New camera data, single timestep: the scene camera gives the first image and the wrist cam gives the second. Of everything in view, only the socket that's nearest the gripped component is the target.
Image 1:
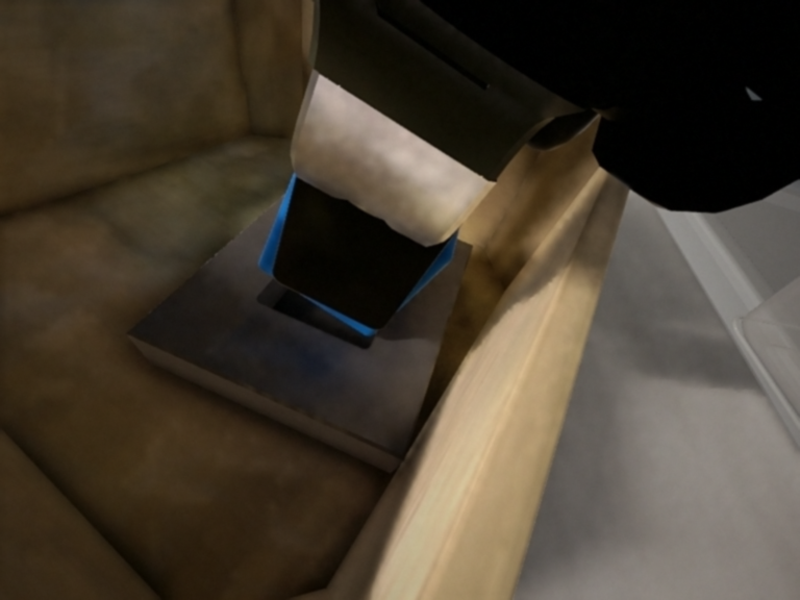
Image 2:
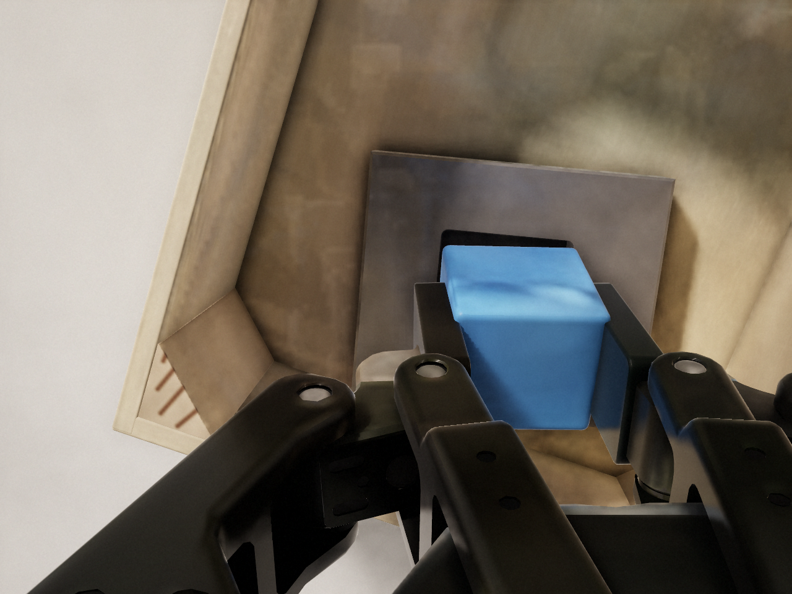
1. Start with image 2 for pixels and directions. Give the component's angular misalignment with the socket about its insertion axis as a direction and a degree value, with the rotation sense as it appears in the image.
anticlockwise 2 deg

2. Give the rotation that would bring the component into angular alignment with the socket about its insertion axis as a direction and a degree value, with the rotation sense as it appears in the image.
clockwise 2 deg

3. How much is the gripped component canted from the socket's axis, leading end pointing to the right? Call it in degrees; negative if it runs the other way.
-5

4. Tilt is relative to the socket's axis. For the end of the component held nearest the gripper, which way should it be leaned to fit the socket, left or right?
left

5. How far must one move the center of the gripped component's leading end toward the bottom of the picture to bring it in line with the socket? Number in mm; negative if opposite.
0.3

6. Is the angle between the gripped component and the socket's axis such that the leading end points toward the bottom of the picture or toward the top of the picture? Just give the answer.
Up
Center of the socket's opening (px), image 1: (340, 281)
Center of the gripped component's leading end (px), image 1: (341, 265)
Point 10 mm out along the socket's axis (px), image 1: (343, 253)
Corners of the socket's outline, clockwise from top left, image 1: (318, 226), (410, 265), (367, 351), (253, 300)
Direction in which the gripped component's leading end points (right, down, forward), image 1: [-0.53, 0.52, 0.67]
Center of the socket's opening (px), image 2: (500, 296)
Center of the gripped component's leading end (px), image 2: (503, 299)
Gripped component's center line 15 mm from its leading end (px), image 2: (513, 336)
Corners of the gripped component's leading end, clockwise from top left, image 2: (442, 242), (577, 245), (558, 352), (433, 350)
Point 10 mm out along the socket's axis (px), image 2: (504, 305)
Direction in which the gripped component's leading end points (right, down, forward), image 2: [-0.04, -0.50, 0.86]
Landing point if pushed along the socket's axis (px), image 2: (501, 294)
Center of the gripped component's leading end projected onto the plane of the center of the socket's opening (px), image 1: (339, 280)

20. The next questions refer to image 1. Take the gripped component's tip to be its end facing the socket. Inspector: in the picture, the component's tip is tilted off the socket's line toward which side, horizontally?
Left

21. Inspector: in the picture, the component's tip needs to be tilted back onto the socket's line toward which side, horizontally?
Right

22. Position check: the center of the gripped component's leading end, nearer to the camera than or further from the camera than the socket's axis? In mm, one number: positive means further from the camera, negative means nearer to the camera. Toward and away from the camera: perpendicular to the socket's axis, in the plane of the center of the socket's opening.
0.2
